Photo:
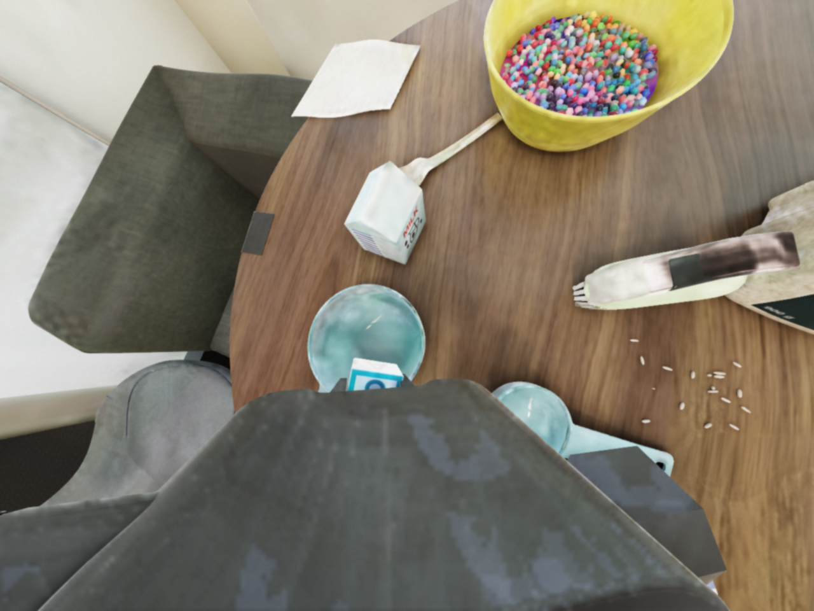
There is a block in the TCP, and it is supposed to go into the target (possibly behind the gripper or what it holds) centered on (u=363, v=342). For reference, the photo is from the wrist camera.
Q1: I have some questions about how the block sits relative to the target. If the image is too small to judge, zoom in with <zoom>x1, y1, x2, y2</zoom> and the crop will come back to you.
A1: <zoom>170, 170, 560, 560</zoom>
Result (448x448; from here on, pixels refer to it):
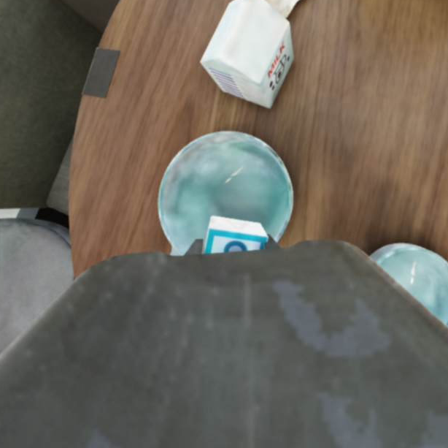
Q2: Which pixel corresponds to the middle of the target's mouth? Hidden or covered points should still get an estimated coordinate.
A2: (222,197)
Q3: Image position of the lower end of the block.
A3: (231,244)
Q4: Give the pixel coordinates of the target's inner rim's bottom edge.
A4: (230,268)
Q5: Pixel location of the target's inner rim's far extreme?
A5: (160,208)
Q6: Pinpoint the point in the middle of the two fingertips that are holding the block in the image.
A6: (229,244)
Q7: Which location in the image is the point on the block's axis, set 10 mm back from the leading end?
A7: (232,249)
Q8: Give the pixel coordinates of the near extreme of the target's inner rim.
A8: (288,187)
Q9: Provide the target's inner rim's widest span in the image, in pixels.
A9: 135 px
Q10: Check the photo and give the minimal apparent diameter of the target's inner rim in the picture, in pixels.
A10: 127 px
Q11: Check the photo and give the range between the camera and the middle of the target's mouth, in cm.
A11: 18.9 cm
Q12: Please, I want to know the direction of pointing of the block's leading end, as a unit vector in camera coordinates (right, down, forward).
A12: [-0.17, 0.01, 0.99]
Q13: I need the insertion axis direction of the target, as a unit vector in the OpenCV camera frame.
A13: [0.15, 0.17, 0.97]
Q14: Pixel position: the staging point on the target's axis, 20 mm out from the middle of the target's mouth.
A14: (211,196)
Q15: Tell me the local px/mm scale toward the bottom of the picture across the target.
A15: 1.6
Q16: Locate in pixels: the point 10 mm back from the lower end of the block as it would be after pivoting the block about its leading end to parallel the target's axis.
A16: (226,246)
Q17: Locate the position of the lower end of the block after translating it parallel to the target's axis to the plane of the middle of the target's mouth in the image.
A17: (237,241)
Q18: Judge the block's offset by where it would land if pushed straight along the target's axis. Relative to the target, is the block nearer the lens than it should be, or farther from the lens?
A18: Nearer
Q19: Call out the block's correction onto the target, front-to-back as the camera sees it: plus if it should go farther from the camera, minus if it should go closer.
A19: +6.4 mm
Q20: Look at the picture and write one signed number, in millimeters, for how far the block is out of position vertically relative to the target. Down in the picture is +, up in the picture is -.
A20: +28.6 mm
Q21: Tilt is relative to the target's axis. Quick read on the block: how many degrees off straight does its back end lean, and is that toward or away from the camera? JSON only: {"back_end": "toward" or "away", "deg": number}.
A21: {"back_end": "toward", "deg": 17.3}
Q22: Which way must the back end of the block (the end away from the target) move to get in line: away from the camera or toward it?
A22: Away from the camera
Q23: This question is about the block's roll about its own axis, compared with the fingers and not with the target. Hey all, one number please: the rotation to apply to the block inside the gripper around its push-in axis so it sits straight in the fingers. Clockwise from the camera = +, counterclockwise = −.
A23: -11.8°
